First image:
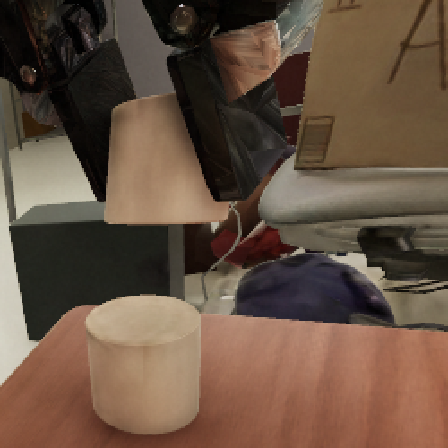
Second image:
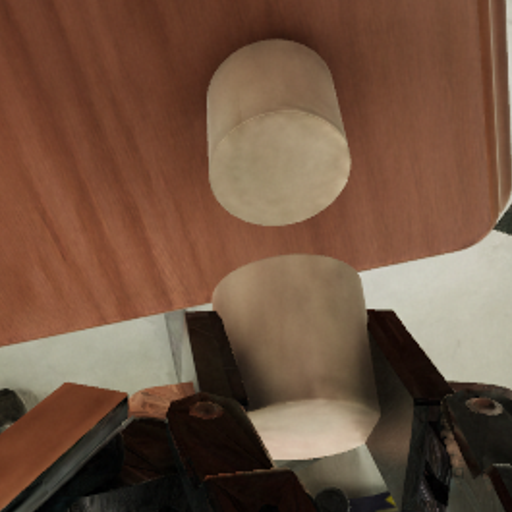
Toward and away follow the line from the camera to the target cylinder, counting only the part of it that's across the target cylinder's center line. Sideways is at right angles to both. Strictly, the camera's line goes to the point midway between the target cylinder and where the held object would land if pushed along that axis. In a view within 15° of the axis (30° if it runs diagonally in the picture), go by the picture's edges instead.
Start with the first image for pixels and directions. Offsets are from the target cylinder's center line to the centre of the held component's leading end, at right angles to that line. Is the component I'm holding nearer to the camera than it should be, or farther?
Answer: It's farther than it should be.
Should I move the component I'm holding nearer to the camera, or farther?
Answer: I should move it nearer.
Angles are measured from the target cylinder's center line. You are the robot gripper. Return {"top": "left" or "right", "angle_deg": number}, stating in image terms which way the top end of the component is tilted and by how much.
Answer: {"top": "right", "angle_deg": 7}
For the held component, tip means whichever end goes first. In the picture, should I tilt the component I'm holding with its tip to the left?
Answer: No
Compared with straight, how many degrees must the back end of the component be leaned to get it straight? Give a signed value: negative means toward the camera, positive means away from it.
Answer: -15°
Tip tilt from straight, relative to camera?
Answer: 15° toward the camera.
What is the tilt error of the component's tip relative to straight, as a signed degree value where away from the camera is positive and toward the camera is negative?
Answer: -15°
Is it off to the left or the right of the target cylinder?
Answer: right
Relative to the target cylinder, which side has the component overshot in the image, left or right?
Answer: Right
